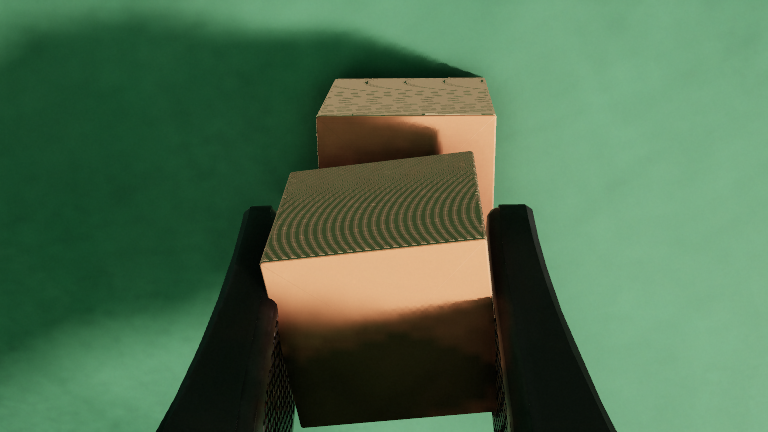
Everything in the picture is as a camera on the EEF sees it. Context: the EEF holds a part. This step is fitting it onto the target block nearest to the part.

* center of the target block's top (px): [406, 197]
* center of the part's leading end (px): [392, 238]
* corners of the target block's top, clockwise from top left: [314, 115], [497, 113], [492, 273], [323, 273]
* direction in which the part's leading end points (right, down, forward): [0.04, -0.47, 0.88]
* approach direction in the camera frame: [0.05, -0.38, 0.92]
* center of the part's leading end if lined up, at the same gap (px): [405, 206]
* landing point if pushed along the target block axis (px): [393, 227]
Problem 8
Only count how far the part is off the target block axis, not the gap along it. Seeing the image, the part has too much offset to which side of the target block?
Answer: The left
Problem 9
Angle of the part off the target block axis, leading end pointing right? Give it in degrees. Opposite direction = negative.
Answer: -1
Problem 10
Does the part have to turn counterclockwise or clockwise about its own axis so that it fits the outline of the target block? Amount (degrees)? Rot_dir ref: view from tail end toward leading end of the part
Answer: clockwise, 7°
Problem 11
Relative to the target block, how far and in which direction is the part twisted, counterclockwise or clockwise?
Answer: It's twisted 7° counterclockwise.
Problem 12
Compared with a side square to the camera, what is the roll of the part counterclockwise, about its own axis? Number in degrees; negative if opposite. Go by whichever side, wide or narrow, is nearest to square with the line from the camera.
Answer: +11
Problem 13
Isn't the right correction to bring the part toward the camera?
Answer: Yes
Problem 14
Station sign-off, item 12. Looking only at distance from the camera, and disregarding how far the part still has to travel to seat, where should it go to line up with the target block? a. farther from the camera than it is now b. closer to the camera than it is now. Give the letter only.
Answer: b
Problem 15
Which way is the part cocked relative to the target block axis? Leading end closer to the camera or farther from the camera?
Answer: closer
